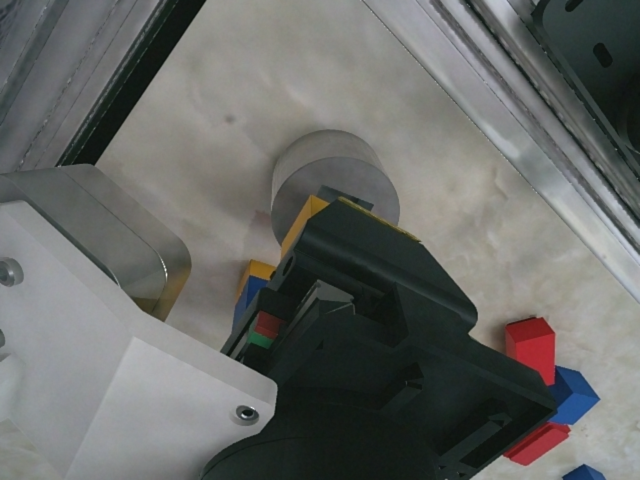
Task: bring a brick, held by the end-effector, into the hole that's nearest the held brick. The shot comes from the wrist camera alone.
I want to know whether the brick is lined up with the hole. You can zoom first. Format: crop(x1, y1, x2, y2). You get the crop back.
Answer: crop(250, 100, 430, 280)
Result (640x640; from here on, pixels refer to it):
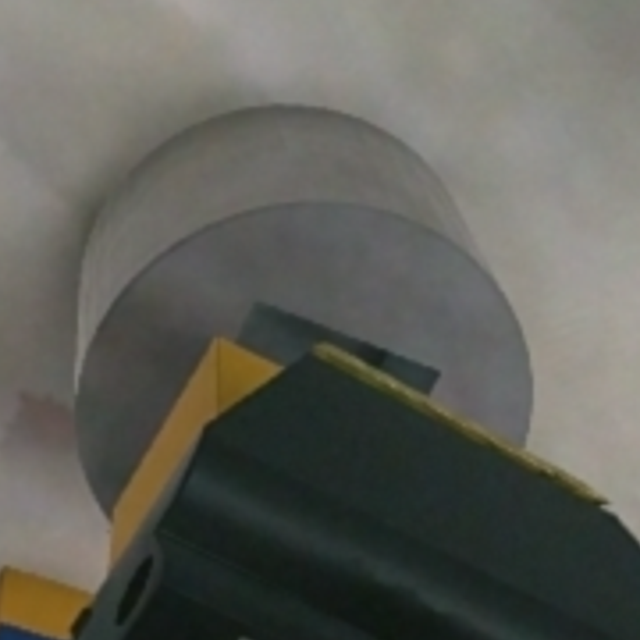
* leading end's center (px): [262, 472]
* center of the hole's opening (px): [306, 422]
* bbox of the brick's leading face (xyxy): [112, 335, 416, 595]
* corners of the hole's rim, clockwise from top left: [255, 299], [442, 371], [351, 533], [172, 471]
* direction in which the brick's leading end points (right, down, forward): [-0.02, -0.53, 0.85]
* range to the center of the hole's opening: 24.0 cm
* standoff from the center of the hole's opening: 25 mm
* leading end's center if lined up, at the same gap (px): [325, 506]

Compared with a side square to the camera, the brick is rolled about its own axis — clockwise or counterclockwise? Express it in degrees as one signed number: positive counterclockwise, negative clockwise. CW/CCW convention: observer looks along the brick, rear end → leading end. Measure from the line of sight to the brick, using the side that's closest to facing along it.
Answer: -31.6

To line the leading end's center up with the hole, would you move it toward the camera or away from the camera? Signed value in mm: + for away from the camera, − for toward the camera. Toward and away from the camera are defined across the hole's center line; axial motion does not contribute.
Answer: 8

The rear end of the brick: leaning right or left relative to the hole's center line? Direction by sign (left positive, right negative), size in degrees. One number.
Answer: 3.4

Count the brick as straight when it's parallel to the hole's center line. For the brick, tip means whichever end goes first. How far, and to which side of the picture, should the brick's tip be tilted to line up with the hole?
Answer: 3.4° to the left

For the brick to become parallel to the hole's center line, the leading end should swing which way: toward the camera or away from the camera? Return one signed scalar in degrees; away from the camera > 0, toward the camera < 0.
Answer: 0.0

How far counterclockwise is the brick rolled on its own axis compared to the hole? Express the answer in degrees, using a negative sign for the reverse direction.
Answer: -4.5

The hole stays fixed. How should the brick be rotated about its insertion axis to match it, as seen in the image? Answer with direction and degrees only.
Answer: counterclockwise 4.5 degrees

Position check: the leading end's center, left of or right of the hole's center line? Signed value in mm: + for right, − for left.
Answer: -8

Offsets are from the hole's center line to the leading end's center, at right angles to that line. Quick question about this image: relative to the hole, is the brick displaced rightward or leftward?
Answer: It's displaced leftward.
